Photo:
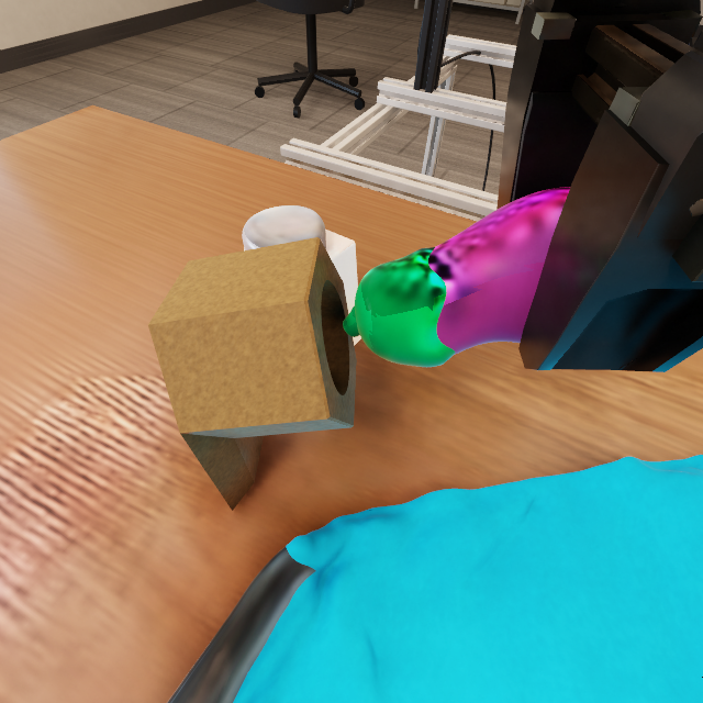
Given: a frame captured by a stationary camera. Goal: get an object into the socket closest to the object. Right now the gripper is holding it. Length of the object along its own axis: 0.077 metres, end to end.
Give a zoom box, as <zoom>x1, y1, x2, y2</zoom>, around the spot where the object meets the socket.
<zoom>290, 160, 590, 460</zoom>
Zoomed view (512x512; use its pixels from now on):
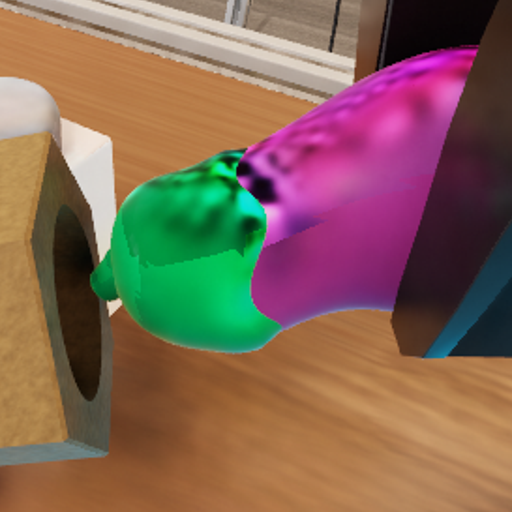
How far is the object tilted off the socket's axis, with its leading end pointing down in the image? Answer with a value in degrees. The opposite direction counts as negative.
4
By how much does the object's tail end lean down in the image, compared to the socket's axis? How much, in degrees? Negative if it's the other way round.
-4
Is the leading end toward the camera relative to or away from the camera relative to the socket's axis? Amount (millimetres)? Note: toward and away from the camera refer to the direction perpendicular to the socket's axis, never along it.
Toward, 0.3 mm
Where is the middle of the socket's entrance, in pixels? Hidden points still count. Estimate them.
(81, 302)
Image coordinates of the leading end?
(92, 285)
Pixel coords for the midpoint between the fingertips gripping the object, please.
(450, 231)
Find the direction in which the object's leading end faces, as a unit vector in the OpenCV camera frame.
[-0.96, 0.20, 0.19]
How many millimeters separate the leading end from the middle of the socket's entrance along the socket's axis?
1.9 mm
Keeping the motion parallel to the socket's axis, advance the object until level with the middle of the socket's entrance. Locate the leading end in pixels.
(79, 287)
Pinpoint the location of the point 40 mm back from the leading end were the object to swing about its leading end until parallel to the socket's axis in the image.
(380, 245)
